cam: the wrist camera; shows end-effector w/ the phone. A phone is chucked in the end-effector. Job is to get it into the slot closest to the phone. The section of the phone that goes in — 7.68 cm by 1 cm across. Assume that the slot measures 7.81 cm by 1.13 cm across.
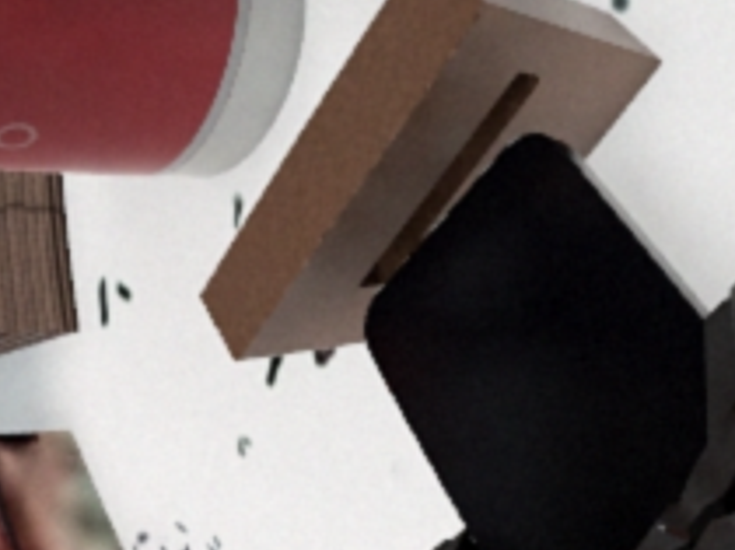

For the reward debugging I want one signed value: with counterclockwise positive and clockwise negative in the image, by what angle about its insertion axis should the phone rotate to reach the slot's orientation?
5°

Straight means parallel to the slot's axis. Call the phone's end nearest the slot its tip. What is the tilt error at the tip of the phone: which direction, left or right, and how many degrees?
Right, 4°

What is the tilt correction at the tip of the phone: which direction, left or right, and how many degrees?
Left, 4°

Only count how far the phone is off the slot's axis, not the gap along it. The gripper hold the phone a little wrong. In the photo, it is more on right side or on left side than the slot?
Left side

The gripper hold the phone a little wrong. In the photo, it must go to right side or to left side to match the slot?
Right side

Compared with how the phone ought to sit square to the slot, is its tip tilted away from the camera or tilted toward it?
Away from the camera
